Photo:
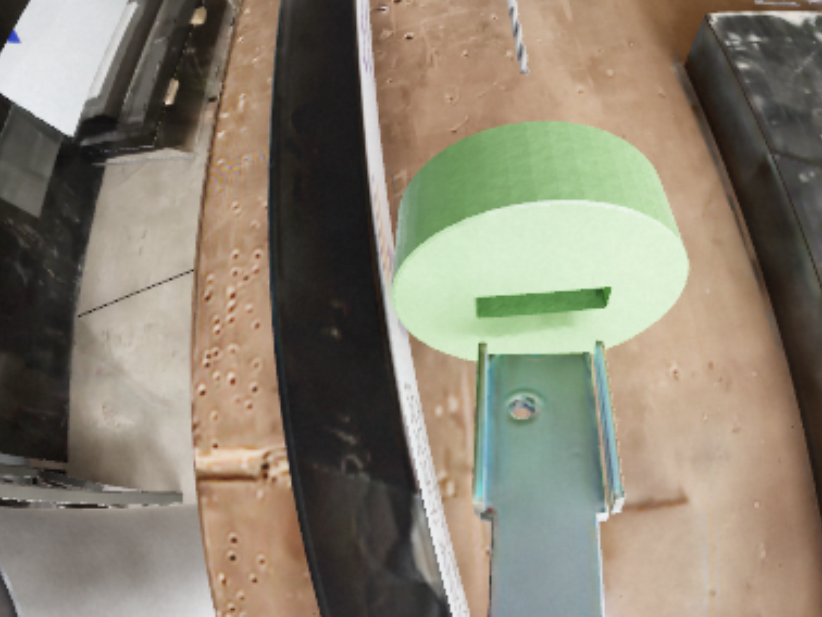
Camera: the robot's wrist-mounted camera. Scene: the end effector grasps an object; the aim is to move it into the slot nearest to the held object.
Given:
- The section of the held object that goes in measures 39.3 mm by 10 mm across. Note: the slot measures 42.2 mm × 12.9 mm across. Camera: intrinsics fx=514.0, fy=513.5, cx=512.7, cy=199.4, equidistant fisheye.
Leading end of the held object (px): (540, 349)
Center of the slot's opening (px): (542, 303)
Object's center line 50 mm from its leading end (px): (545, 493)
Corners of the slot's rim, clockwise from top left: (473, 297), (612, 286), (606, 308), (476, 318)
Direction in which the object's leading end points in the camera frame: [0.01, -0.55, 0.83]
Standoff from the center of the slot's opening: 10.1 mm
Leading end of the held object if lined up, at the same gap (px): (546, 331)
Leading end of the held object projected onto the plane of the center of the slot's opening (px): (537, 322)
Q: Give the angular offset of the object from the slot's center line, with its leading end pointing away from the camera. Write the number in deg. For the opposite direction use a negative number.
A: 14
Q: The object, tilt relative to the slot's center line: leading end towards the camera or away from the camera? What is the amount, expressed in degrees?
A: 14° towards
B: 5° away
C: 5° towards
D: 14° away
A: D
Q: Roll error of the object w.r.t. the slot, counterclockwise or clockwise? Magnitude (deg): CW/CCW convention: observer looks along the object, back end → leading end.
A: Counterclockwise, 1°
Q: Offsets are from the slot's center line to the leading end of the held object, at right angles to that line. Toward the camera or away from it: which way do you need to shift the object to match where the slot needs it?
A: Toward
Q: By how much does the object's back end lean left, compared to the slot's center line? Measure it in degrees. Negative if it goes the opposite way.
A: 3
